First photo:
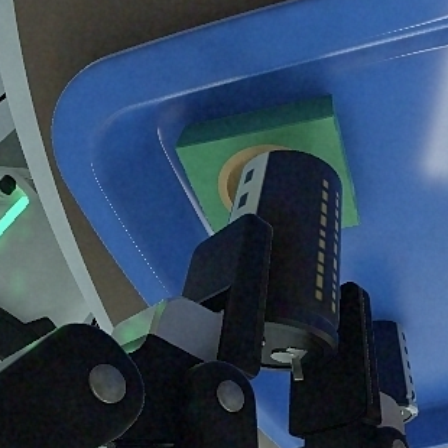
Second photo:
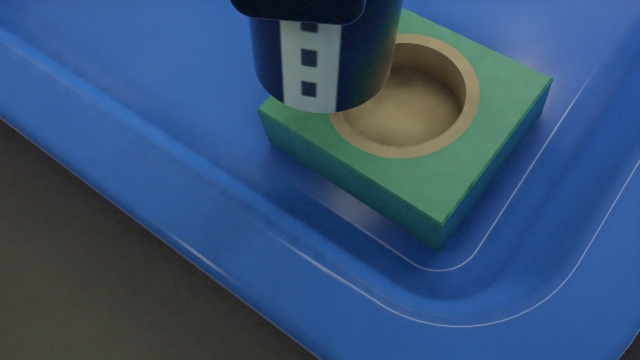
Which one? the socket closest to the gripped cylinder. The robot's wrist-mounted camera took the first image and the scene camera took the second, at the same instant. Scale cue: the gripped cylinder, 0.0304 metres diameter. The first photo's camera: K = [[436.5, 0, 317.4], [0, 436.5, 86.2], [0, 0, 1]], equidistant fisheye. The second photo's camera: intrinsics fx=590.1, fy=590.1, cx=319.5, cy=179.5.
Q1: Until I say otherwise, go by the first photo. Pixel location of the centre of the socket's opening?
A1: (271, 190)
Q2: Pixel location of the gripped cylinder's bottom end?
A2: (290, 186)
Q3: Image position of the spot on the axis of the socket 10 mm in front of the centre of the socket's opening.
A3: (268, 208)
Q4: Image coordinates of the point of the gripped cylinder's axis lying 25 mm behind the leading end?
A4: (281, 254)
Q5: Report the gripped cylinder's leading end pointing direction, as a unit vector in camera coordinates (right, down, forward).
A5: [0.06, -0.53, 0.85]
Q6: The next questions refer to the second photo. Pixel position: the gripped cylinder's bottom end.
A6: (322, 60)
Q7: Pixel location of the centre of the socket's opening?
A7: (400, 92)
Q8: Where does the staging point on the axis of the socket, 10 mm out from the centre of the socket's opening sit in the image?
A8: (400, 66)
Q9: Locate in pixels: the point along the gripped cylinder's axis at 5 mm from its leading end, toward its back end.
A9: (322, 45)
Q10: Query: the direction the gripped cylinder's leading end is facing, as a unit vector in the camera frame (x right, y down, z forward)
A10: [-0.02, 0.51, 0.86]
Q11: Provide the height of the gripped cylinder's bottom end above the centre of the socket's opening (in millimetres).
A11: 18.0
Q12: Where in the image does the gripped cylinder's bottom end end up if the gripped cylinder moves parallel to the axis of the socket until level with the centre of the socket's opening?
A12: (332, 107)
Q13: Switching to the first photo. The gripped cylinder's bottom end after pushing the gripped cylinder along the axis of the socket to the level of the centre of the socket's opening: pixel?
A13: (293, 153)
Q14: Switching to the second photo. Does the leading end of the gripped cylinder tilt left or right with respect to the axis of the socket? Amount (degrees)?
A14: 9° left
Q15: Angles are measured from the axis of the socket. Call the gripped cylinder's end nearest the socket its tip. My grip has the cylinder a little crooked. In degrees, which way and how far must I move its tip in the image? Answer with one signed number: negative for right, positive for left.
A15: -9°
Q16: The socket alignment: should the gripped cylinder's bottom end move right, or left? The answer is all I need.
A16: Right
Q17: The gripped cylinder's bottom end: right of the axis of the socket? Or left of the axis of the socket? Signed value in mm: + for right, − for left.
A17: -17.3
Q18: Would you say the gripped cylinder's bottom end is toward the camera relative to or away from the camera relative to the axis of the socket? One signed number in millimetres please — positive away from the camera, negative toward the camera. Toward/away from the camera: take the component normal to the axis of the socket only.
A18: -2.0
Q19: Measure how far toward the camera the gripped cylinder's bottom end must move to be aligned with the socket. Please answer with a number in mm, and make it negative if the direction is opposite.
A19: -2.0
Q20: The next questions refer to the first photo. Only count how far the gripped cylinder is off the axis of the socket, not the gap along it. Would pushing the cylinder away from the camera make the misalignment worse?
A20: No
